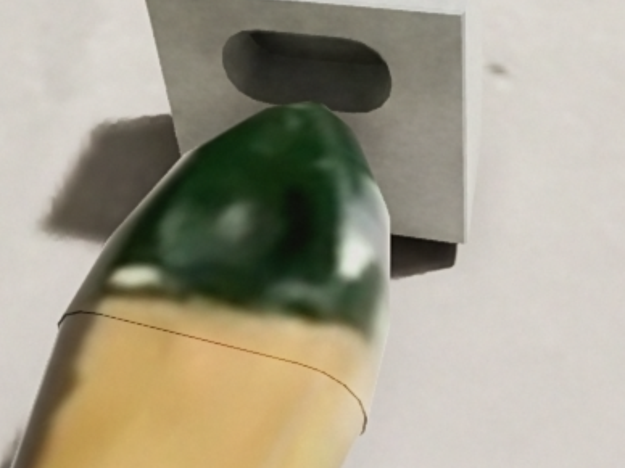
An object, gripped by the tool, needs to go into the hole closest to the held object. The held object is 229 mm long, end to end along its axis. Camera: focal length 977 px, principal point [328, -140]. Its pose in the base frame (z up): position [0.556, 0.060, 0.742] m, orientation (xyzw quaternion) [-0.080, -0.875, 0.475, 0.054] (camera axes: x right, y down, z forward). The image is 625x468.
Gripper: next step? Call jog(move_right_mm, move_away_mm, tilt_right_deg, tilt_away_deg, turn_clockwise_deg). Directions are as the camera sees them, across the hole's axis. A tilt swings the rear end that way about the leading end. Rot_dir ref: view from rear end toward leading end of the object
jog(-3.3, -3.5, 4, -1, 0)

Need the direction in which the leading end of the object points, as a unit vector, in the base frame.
[-0.47, -0.88, 0.00]

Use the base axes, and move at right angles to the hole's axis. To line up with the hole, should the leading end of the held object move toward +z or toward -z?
+z

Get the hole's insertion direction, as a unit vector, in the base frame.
[-0.41, -0.91, 0.00]

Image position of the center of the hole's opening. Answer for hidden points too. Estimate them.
[305, 72]

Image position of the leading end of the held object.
[316, 111]

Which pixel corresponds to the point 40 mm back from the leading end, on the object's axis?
[210, 365]

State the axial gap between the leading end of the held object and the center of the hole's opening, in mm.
3 mm

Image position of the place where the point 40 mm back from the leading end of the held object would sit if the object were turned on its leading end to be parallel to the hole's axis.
[232, 372]

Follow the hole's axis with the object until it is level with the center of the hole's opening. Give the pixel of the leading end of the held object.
[321, 94]

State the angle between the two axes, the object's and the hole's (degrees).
4°
